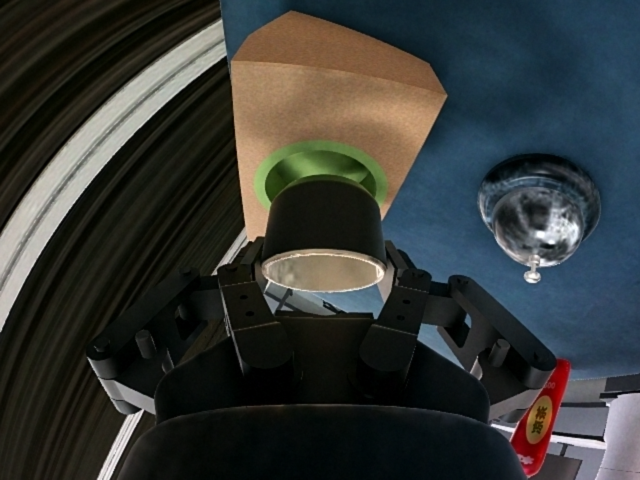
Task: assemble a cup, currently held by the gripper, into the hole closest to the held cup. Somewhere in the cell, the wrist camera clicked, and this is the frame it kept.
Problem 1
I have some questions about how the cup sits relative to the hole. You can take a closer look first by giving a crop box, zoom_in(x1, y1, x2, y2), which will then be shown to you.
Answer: zoom_in(220, 90, 460, 330)
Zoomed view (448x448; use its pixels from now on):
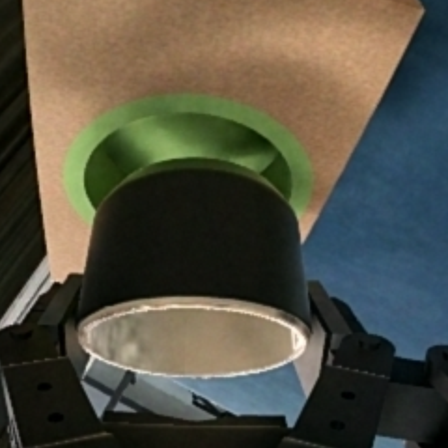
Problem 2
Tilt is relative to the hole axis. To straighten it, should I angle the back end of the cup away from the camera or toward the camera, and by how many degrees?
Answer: Toward the camera, 5.7 degrees
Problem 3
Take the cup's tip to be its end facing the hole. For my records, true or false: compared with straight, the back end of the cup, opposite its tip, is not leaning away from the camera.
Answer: False
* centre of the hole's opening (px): [187, 190]
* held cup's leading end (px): [196, 207]
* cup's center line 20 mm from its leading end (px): [195, 270]
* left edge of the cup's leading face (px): [111, 205]
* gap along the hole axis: 6.6 mm
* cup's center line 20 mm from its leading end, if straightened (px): [194, 267]
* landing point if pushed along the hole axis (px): [196, 189]
